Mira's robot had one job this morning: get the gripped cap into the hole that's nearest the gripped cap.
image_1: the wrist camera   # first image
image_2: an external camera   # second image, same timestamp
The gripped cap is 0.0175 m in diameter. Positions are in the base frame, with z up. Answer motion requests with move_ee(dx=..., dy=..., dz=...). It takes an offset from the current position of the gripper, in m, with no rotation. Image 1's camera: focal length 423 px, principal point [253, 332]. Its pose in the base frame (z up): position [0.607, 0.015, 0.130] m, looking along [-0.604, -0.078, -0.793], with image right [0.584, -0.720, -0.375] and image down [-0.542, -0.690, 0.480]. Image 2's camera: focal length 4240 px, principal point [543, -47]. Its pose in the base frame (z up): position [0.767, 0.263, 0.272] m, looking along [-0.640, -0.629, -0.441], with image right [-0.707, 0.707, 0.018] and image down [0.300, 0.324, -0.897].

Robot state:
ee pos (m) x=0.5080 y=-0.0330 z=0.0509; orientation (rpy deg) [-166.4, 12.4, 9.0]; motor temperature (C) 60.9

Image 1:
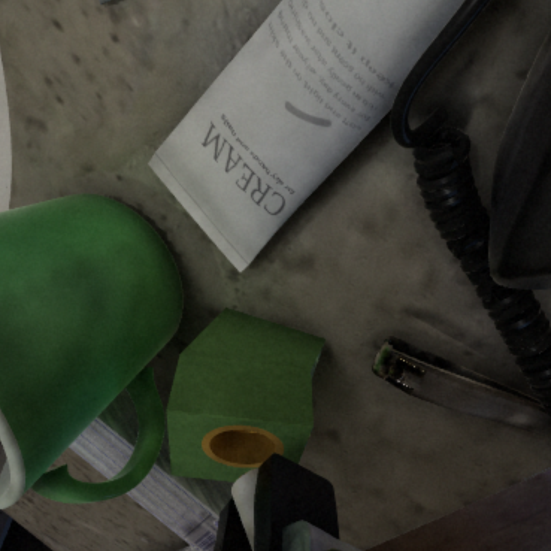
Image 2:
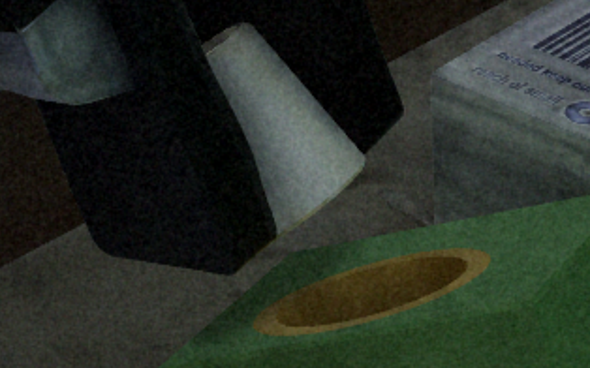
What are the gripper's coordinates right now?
x=0.5080 y=-0.0330 z=0.0509
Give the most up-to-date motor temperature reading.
60.9 C
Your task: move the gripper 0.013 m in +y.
move_ee(dx=0.0000, dy=0.0130, dz=0.0000)
